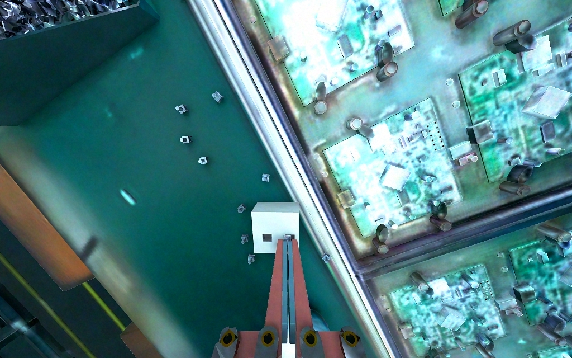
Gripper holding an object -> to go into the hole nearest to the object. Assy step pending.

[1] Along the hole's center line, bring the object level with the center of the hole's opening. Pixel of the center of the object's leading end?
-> (287, 235)
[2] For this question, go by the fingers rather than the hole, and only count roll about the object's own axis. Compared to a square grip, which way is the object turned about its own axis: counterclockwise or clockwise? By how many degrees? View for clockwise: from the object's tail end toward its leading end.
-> Hard to tell from this view: probably between 17.0° clockwise and 19.0° counterclockwise. A closer look or another angle would help.
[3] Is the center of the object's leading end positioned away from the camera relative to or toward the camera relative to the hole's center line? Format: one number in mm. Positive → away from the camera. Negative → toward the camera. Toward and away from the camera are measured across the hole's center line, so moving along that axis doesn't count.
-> -2.4
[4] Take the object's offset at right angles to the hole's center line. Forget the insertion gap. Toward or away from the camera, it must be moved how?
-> Away from the camera
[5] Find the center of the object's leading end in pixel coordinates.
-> (287, 236)
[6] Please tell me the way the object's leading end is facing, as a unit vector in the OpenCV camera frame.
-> [0.02, -0.42, 0.91]
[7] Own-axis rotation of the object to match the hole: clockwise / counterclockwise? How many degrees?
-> Unclear from this view: somewhere between 24.0° clockwise and 12.0° counterclockwise. I'd look again from closer, or from another side.
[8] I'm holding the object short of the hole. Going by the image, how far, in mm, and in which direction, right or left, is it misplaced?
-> 2.1 mm, left
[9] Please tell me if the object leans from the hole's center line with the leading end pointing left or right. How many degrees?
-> Left, 4.0°
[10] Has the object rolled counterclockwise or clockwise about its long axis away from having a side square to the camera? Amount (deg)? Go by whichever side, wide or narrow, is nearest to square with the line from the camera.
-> Unclear from this view: probably between 21.0° clockwise and 15.0° counterclockwise. I'd look again from closer, or from another side.
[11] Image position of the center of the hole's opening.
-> (289, 238)
